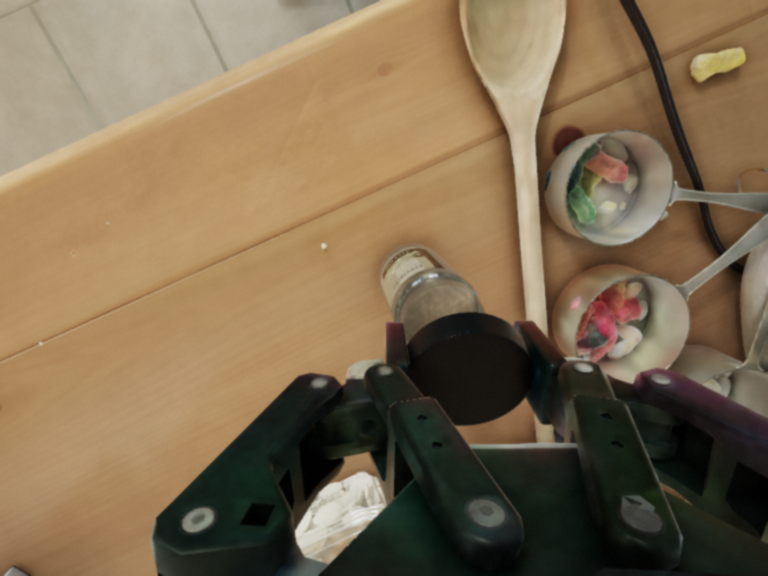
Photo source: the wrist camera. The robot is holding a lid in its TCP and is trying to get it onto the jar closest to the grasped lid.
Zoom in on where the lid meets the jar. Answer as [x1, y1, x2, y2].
[340, 230, 580, 470]
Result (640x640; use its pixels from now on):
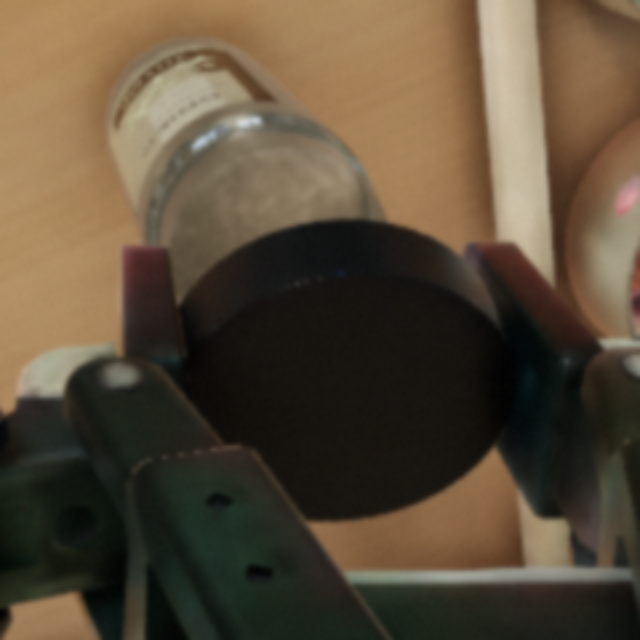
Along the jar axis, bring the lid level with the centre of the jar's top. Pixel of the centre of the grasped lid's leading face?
(274, 263)
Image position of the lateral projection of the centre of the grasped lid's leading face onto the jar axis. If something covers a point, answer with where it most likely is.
(336, 341)
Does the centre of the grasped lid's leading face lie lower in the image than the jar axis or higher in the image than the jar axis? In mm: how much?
Lower, 1 mm
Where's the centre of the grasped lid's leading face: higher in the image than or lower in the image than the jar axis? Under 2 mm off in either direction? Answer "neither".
neither
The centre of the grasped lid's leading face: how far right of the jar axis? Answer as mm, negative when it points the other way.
-1
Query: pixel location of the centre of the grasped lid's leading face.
(329, 349)
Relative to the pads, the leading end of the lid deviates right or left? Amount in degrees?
0 degrees
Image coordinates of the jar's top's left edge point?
(167, 260)
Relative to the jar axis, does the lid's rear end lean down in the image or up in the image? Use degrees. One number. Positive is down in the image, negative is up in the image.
17
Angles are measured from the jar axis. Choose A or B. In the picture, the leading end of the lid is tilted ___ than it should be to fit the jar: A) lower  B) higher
B
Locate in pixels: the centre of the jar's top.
(280, 256)
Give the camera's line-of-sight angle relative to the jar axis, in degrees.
25 degrees
